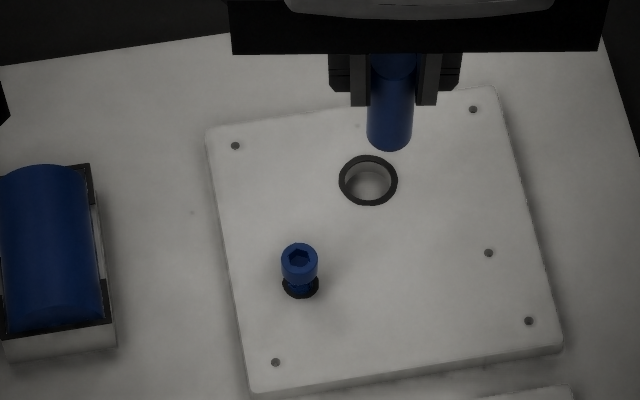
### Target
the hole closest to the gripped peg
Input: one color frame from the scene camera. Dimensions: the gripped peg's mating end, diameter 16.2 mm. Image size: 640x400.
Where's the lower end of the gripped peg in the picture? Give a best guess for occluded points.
(389, 132)

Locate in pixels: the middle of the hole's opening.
(367, 180)

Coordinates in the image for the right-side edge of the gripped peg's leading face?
(412, 133)

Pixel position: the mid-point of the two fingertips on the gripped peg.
(392, 71)

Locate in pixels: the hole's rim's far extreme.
(369, 160)

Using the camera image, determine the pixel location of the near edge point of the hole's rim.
(366, 200)

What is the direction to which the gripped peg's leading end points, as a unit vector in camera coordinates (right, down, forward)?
[0.00, 0.44, 0.90]

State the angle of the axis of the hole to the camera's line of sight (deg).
31°

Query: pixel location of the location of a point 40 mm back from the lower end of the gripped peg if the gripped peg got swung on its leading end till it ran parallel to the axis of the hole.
(392, 68)

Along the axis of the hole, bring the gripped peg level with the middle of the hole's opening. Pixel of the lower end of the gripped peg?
(386, 181)

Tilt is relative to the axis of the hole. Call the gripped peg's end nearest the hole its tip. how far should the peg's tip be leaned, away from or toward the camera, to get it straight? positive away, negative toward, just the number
-4°

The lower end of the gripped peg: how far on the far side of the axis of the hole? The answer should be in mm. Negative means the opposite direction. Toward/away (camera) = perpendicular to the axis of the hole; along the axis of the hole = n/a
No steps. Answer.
0

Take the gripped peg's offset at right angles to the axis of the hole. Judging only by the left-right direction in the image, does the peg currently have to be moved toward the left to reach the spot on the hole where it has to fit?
Yes

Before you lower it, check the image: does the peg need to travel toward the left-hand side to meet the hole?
Yes
